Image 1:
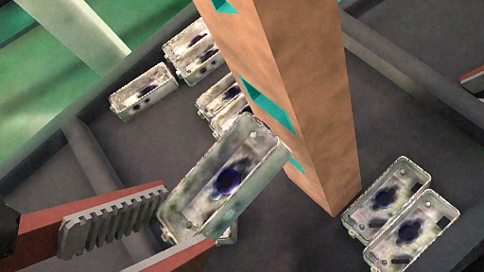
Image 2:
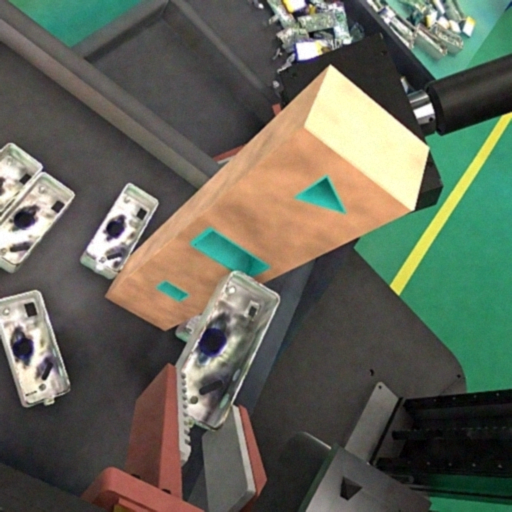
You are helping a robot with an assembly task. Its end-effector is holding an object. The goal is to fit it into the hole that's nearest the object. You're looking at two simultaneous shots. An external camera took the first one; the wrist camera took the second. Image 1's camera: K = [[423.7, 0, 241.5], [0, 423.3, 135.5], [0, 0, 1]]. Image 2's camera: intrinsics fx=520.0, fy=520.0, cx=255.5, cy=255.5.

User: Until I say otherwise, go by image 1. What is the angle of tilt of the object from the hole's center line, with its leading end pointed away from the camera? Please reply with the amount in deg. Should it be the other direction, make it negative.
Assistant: -8
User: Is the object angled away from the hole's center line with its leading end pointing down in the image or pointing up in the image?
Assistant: up
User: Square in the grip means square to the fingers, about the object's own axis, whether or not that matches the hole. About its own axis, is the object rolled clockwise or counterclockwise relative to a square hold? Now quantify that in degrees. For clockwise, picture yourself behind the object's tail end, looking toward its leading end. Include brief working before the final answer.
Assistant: Across its leading end, its midline runs from (256, 116) to (288, 143)
Square in the fingers, that would run from (254, 114) to (289, 144)
So it's rolled about 9° counterclockwise
Answer: counterclockwise, 9 degrees
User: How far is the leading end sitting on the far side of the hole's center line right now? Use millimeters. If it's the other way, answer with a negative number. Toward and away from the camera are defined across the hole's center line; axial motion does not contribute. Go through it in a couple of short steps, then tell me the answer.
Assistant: Image 1: leading end at (271, 129), hole at (267, 105)
Image 2: leading end at (253, 282), hole at (229, 255)
Let g be the gap along the axis, d the offset away from image 1's camera, and s the offset downward in image 1
s ≈ 8.3 mm
In image 1 it looks 5.2 mm out along the axis: 0.98 g + 0.21 d = 5.2
In image 2 it looks 13.3 mm across the axis (right is positive): -0.74 d + 0.68 s = 13.3
Solving: g = 7.5 mm, d = -10.3 mm
Answer: -10.3
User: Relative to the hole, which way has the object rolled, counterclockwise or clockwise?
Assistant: counterclockwise
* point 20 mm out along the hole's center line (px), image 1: (232, 138)
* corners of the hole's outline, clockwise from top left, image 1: (240, 77), (284, 111), (292, 132), (252, 99)
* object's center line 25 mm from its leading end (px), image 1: (229, 176)
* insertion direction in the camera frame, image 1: [0.71, -0.69, 0.12]
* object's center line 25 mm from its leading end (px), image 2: (225, 338)
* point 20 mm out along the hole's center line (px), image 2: (210, 296)
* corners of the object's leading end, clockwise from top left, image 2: (226, 273), (238, 266), (280, 292), (267, 297)
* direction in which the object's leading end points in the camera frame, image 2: [0.42, -0.83, 0.36]
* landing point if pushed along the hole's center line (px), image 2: (259, 267)
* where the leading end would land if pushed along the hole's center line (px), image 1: (285, 116)
